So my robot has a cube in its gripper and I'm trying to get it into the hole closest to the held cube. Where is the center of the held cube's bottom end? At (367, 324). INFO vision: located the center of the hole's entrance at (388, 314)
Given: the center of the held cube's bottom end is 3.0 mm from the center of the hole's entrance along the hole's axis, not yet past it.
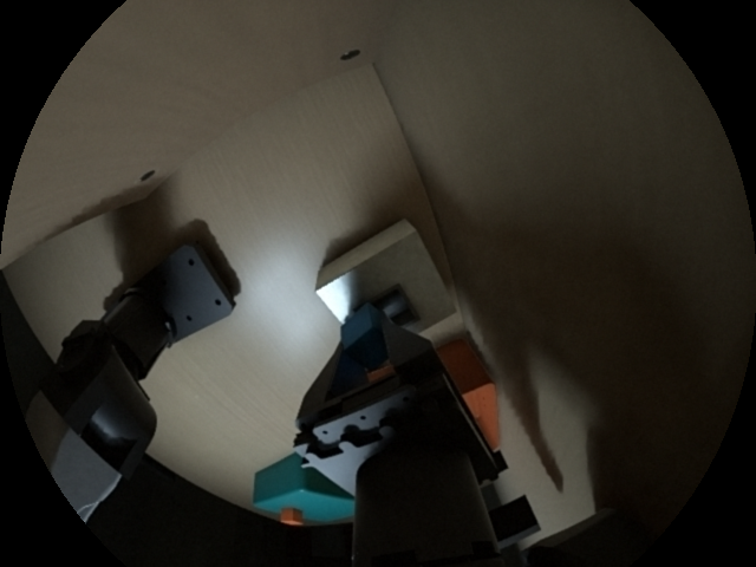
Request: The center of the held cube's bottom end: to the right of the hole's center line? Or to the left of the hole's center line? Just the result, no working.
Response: Left
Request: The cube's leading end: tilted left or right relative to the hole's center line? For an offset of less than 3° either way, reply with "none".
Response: none
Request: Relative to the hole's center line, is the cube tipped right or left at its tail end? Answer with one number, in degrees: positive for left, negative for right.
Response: 0
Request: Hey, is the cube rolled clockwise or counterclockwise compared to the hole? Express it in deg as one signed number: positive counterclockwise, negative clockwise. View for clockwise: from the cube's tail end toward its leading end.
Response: +14
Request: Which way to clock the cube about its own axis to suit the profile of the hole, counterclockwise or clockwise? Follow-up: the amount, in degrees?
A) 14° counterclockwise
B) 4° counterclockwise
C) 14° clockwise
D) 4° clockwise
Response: C
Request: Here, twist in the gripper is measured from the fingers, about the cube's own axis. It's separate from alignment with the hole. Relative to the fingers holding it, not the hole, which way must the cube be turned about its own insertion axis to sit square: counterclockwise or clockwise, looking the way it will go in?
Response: Clockwise
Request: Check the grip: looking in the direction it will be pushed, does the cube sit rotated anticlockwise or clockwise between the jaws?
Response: It sits rotated anticlockwise between the jaws.
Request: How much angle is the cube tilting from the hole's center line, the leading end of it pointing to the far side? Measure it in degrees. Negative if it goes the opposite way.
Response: -1
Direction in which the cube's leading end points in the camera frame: [-0.14, -0.46, 0.87]
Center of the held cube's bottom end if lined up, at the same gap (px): (388, 316)
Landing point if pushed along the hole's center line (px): (367, 322)
